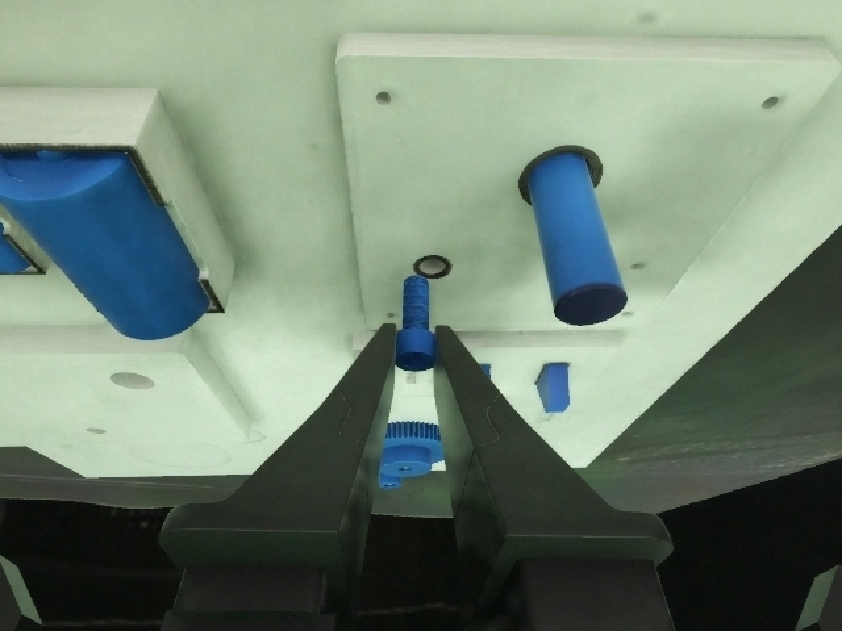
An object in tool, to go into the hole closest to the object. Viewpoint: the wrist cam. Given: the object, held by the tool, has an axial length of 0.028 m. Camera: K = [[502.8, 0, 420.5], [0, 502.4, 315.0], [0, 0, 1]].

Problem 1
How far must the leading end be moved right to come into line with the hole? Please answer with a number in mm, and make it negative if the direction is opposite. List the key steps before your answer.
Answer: Leading end at [416, 283], hole at [432, 267]
Gap along the axis ≈ 9.3 mm
Pushed straight in, it lands at [415, 259]
Its miss has a component of 16.5 px left
Scale that way ≈ 3.08 px/mm
Offset = 16.5 / 3.08 = 5.4 mm
So: 5.4

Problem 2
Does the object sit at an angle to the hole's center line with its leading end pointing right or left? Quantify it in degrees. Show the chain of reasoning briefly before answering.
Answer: Leading end at [416, 283]
20 mm back along its center line: [415, 338]
If it were straight, that would be at [417, 338]
The difference has a component of 2.4 px left
At about 3.45 px/mm, that's 2.4 / 3.45 = 0.7 mm
Its back end leans asin(0.7 / 20) = 2° that way, so its leading end points right
So: right, 2 degrees

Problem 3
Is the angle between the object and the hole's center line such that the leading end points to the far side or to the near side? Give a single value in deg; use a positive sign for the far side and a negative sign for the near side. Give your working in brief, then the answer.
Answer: If it were straight, the object would be seen about 53° from end-on
It's seen about 53° from end-on
Its back end leans 53 - 53 = 0°
So: 0

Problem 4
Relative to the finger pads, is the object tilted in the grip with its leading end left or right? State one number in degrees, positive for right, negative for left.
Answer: 0

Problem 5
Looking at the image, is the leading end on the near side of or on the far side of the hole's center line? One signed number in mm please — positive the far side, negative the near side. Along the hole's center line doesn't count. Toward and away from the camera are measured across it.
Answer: -4.4

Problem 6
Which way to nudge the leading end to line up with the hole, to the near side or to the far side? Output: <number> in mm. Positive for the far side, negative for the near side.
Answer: 4.4
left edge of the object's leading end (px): [403, 283]
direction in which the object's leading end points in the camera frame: [0.01, -0.84, 0.55]
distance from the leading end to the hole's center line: 6.9 mm
